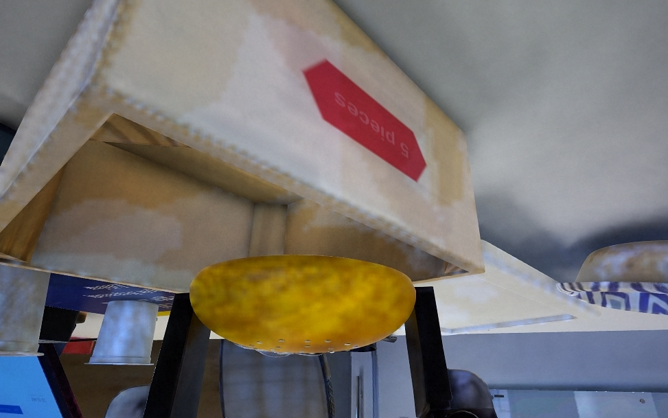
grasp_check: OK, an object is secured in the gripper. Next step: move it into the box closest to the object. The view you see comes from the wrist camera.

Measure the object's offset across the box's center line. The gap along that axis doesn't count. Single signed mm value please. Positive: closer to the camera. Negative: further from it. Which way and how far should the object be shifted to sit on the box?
-8.0

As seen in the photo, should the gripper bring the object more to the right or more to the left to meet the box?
It should bring it more to the left.

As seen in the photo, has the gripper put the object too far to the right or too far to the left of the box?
It has put it too far to the right.
